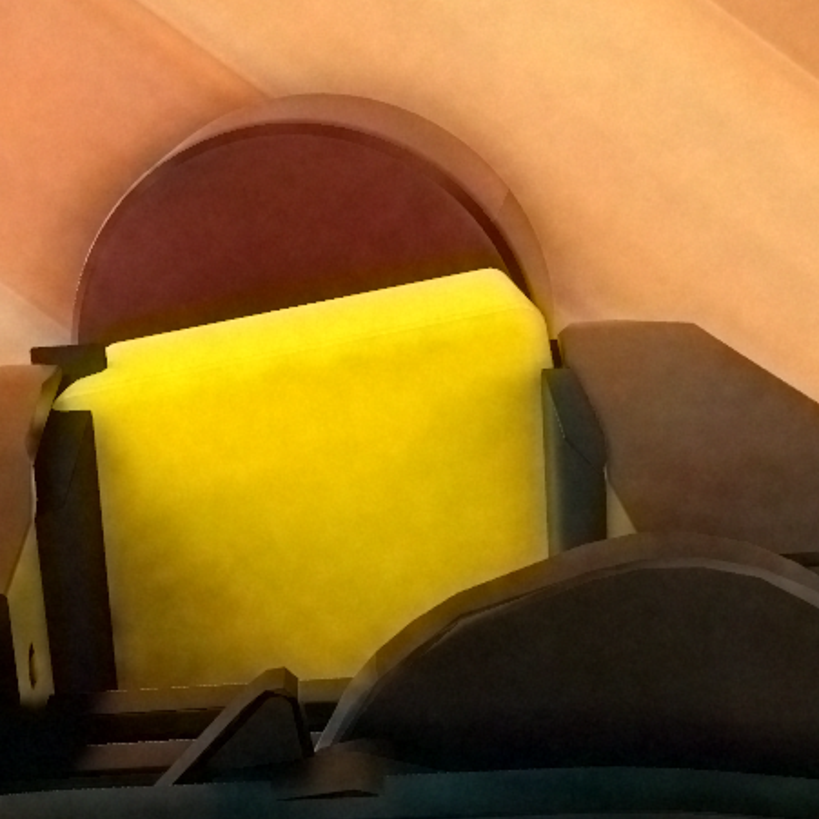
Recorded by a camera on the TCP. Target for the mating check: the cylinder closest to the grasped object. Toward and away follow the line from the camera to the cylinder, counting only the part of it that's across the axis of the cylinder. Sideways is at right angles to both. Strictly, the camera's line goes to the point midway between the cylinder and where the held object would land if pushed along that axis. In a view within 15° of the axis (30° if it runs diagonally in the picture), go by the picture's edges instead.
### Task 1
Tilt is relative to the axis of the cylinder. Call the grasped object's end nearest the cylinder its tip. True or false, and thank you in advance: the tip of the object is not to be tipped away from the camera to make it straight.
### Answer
True

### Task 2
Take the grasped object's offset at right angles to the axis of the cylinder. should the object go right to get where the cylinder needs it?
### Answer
no

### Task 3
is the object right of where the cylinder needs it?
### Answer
yes

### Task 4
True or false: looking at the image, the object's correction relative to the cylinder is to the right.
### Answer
False

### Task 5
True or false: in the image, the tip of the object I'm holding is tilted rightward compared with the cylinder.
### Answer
False
